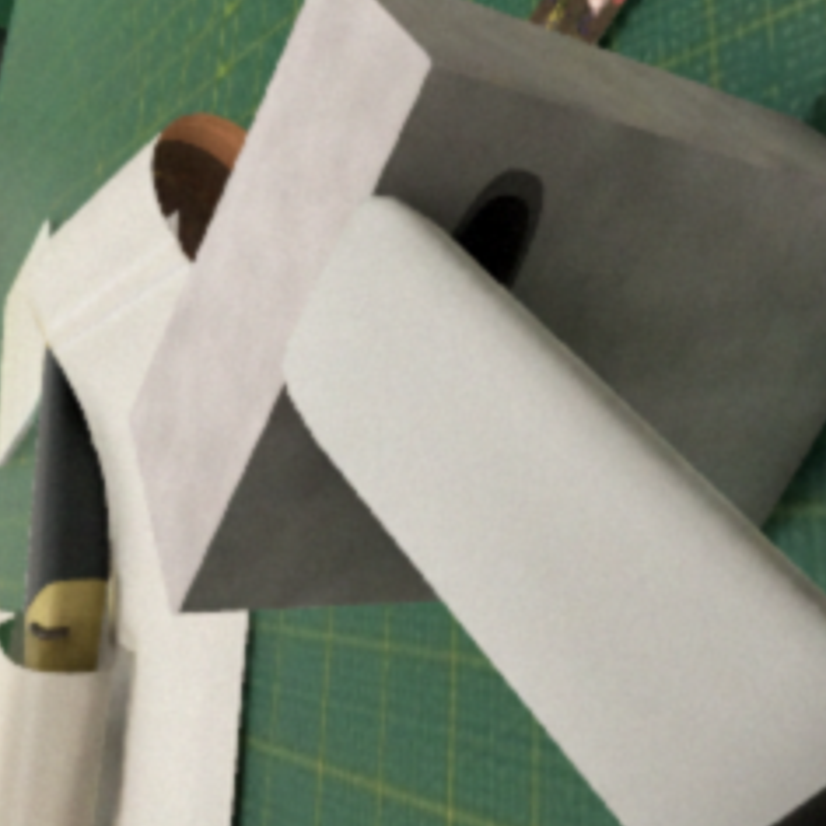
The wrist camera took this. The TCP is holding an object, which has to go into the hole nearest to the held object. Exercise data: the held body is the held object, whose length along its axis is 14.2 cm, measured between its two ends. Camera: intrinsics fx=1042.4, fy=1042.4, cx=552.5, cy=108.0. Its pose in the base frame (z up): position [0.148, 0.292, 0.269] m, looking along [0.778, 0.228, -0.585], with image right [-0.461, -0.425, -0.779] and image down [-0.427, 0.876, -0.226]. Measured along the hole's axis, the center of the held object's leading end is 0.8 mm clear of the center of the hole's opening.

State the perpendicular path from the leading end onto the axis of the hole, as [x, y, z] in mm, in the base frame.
[0.0, 1.9, -16.2]
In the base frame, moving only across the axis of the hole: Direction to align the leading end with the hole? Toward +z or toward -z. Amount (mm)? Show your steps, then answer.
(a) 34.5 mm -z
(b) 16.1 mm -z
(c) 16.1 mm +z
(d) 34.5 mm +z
Move to the right ≈ 9.3 mm, along [0.00, -0.75, -0.66]
Move further from the camera ≈ 13.3 mm, along [0.00, 0.66, -0.75]
z: 9.3 × -0.66 + 13.3 × -0.75 = -16.1 mm
Answer: b
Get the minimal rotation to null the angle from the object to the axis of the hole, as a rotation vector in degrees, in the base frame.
[0, 22, 5]
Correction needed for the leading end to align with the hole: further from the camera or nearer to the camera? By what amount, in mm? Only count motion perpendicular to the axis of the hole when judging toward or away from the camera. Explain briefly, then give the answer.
Leading end at (321, 277), hole at (458, 309)
Gap along the axis ≈ 0.8 mm
Pushed straight in, it lands at (319, 272)
Its miss has a component of 105.0 px nearer to the camera
Scale that way ≈ 7.89 px/mm
Offset = 105.0 / 7.89 = 13.3 mm
Answer: 13.3 mm further
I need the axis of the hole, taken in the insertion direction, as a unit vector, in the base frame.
[1.00, 0.00, 0.00]
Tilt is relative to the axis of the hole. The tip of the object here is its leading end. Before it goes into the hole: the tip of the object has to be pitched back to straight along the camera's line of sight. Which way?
Away from the lens
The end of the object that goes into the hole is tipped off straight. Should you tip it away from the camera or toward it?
away
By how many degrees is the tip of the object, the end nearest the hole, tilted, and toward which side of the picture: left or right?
11° to the left
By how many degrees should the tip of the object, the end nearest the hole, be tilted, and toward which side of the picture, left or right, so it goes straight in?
11° to the right
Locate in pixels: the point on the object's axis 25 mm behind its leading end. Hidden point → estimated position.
(503, 476)
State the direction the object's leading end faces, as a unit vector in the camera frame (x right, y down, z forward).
[-0.68, -0.55, 0.48]
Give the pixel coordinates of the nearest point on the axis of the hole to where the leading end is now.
(461, 314)
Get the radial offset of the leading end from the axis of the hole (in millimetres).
16.3
